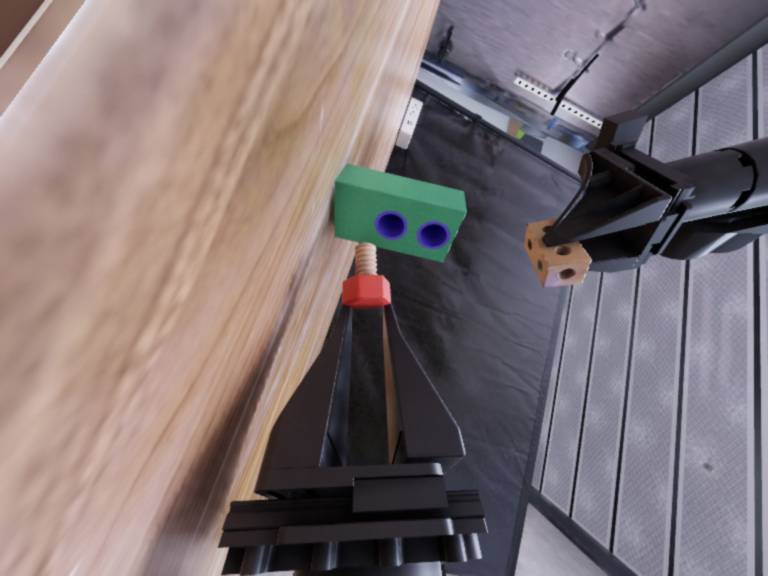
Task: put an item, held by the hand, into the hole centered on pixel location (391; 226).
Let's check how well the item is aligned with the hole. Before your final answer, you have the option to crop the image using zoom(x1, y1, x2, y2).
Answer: zoom(320, 180, 460, 320)
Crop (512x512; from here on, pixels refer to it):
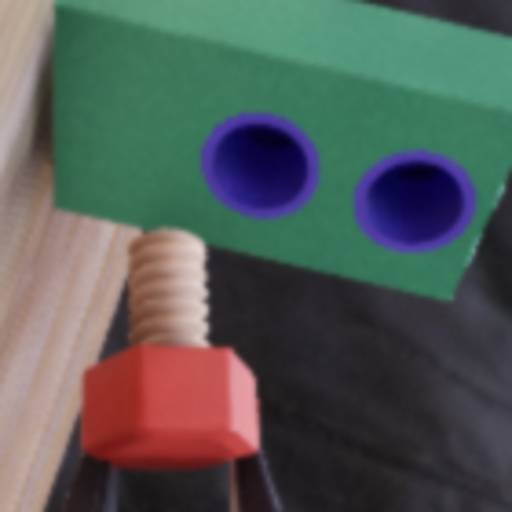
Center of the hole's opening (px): (260, 168)
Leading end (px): (166, 244)
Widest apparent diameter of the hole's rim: 97 px
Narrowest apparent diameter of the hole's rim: 84 px
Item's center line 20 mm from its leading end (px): (169, 362)
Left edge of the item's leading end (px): (127, 242)
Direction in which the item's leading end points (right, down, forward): [-0.05, -0.95, 0.31]
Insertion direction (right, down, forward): [0.16, -0.72, 0.67]
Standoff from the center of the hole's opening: 22.2 mm
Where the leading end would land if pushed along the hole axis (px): (194, 167)
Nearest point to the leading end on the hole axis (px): (239, 246)
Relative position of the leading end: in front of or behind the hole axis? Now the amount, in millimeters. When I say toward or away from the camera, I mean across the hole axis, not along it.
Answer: 4.1 mm behind
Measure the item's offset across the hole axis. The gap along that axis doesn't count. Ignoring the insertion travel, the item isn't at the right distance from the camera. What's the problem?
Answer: It's too far from the camera.
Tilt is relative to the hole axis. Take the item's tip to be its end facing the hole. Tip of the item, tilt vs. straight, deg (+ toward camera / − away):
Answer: 21.6°
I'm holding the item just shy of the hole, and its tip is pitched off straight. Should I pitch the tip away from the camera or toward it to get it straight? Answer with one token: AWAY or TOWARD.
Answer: AWAY
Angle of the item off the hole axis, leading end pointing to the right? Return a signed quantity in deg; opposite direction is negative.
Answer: -17.5
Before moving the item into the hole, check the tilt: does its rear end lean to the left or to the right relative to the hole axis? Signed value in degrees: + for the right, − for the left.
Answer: 17.5
